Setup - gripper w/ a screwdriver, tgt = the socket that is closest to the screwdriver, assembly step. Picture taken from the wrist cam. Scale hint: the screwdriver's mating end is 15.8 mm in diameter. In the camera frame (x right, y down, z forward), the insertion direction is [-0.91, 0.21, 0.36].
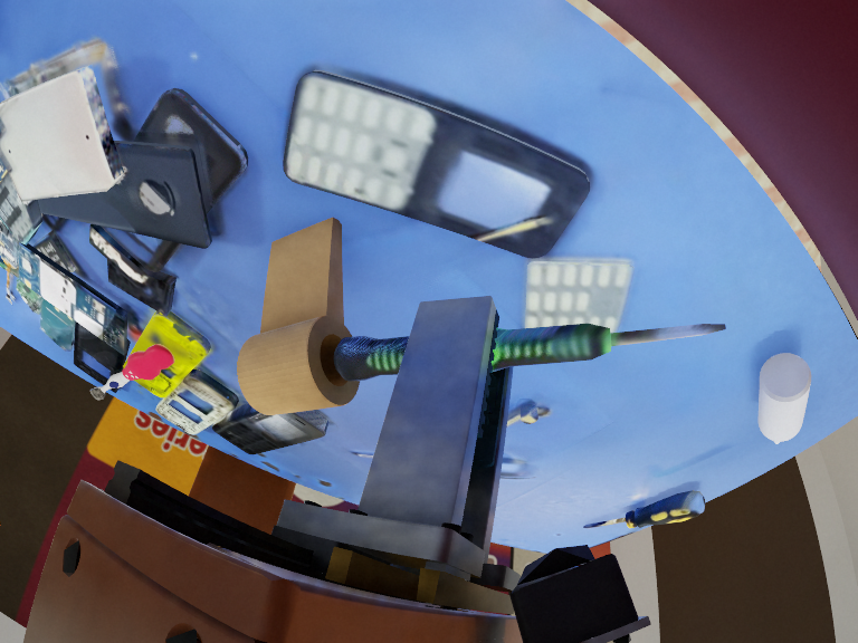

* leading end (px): [341, 359]
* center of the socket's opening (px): [336, 360]
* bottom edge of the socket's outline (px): [341, 386]
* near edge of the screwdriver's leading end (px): [331, 361]
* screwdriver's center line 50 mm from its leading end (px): [475, 350]
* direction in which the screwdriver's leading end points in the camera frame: [-0.93, 0.09, 0.36]
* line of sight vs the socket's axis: 56°
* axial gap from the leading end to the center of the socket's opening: 2.2 mm
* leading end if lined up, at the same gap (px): [341, 359]
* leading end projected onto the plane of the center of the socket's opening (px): [337, 360]
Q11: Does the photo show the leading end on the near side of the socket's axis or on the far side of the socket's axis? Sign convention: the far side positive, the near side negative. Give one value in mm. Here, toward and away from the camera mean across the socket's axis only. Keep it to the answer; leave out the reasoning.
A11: +0.5
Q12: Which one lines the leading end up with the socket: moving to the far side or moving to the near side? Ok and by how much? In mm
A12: near side, 0.5 mm
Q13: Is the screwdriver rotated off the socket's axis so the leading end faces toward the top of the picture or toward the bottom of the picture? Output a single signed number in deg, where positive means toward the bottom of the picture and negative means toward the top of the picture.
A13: -7
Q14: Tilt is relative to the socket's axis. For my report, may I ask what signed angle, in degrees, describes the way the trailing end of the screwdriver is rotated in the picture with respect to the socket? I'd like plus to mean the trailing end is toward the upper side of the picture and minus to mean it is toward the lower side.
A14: -7°
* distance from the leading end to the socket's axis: 0.5 mm
